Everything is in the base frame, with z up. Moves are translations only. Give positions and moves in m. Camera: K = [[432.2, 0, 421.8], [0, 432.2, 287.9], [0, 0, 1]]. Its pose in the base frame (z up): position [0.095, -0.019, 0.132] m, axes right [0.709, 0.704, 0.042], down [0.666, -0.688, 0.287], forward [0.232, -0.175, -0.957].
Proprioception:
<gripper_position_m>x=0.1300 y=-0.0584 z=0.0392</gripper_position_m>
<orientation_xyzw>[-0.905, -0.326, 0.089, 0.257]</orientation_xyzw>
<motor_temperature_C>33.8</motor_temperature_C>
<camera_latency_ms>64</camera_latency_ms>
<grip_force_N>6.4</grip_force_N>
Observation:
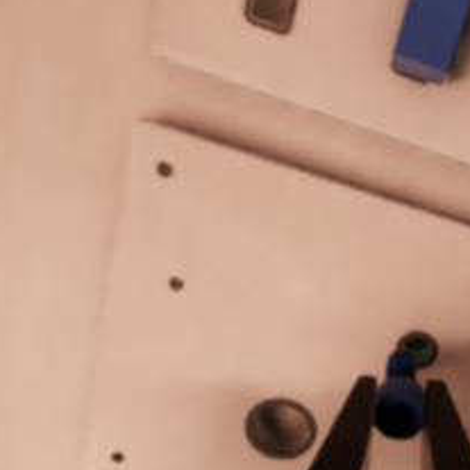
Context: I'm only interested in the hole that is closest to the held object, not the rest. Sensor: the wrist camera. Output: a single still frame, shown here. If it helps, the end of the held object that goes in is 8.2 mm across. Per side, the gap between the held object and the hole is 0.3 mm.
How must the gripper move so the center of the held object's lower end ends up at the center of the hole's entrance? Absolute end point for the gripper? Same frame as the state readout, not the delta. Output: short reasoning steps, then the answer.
Now at x=0.1300 y=-0.0584 z=0.0392
Move by x=0.0017 y=0.0050 z=-0.0027
x: 0.1300 + 0.0017 = 0.1317
y: -0.0584 + 0.0050 = -0.0534
z: 0.0392 - 0.0027 = 0.0365
Answer: x=0.1317 y=-0.0534 z=0.0365
